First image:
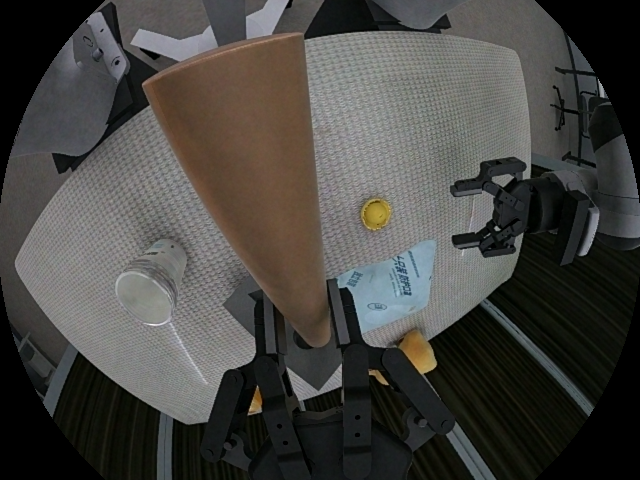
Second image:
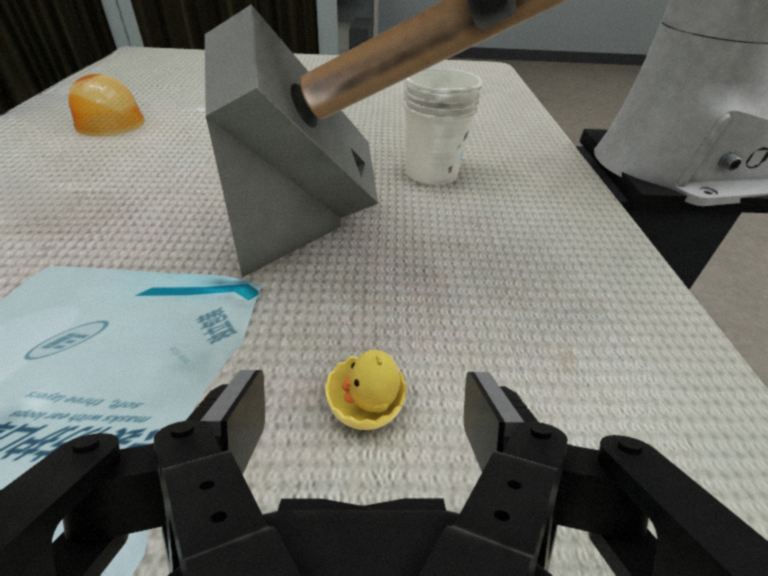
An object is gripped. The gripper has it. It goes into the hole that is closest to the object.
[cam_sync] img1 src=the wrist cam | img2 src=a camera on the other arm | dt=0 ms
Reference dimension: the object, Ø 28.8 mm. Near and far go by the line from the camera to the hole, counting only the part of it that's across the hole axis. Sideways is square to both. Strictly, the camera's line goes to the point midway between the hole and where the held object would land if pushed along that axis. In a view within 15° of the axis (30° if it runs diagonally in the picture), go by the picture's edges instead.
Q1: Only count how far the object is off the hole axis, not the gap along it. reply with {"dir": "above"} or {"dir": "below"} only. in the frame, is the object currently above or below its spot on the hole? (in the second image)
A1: {"dir": "above"}
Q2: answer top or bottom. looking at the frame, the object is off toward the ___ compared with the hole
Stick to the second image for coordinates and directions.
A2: top
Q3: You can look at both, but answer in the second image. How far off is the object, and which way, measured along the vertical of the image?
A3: 2.3 mm toward the top
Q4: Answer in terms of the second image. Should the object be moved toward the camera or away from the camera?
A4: away from the camera
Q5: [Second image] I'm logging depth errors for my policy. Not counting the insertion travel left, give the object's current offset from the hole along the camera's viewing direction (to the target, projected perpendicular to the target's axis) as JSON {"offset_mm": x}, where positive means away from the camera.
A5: {"offset_mm": -12.8}
